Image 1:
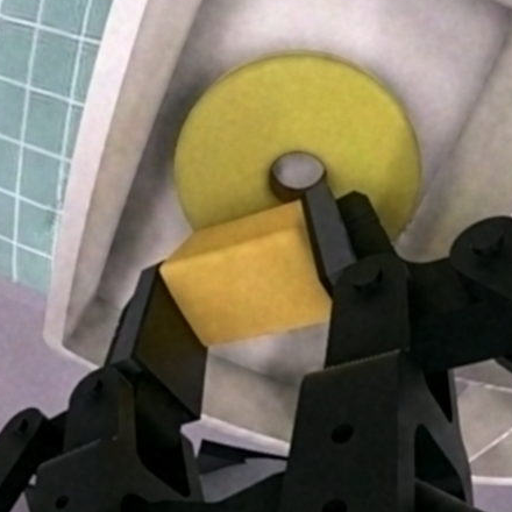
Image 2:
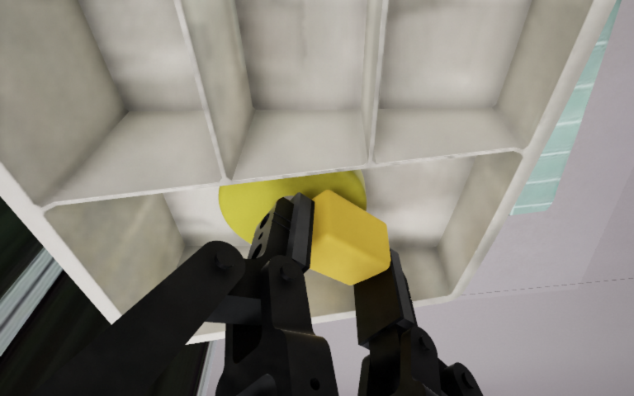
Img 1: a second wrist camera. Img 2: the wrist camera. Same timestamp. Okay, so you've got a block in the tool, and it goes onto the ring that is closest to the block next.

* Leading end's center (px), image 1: (265,254)
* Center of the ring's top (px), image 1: (297,183)
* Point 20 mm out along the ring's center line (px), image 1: (296,217)
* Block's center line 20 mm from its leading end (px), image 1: (245,291)
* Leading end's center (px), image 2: (339,217)
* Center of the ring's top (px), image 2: (292,211)
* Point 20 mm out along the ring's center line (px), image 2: (287,247)
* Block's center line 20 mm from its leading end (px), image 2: (340,259)
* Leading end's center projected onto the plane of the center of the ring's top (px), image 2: (339,211)
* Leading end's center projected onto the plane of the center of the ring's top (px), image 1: (266,247)
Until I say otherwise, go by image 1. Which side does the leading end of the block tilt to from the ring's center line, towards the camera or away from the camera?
Away
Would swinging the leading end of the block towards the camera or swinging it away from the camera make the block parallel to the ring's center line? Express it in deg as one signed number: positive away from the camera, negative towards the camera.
-3
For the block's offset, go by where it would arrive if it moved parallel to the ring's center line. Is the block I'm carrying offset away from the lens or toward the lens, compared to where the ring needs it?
It's offset away from the lens.
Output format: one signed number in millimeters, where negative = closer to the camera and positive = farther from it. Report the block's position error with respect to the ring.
19.6
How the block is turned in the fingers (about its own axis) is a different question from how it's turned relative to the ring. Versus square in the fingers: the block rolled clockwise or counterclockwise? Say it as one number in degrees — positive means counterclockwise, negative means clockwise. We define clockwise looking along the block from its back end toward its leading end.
-6
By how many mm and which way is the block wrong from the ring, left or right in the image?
6.4 mm left
